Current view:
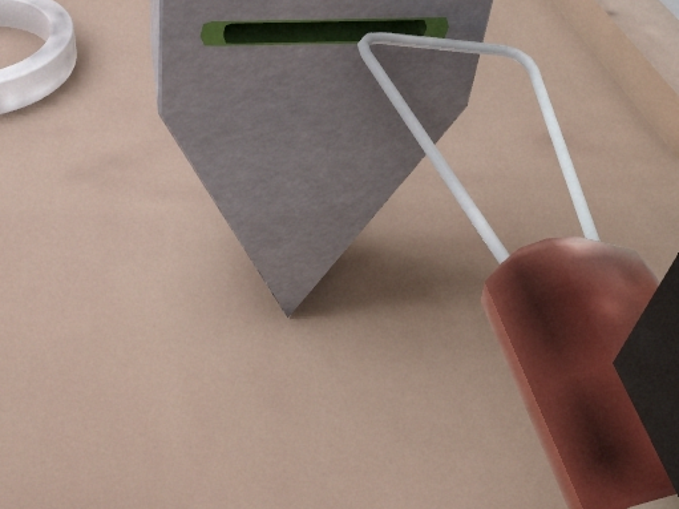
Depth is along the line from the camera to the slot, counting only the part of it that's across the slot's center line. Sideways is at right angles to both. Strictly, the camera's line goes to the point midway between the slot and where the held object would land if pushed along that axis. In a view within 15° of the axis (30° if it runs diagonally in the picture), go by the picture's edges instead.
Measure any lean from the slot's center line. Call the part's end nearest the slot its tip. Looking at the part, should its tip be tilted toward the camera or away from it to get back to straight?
away
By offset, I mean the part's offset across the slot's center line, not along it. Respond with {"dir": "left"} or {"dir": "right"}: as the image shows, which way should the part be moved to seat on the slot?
{"dir": "left"}
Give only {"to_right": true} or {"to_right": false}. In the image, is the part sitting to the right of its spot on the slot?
{"to_right": true}
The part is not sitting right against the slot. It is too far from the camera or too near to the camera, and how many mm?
Too far from the camera, by 11 mm.
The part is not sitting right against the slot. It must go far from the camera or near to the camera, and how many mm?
Near to the camera, by 11 mm.
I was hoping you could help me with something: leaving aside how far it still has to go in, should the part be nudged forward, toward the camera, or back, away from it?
forward
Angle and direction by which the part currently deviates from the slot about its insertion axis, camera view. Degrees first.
11° clockwise
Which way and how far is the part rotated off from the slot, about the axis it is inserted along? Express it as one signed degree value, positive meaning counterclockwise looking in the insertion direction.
-11°
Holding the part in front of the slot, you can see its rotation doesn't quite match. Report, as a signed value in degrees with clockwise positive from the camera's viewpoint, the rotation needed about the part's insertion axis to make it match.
-11 degrees
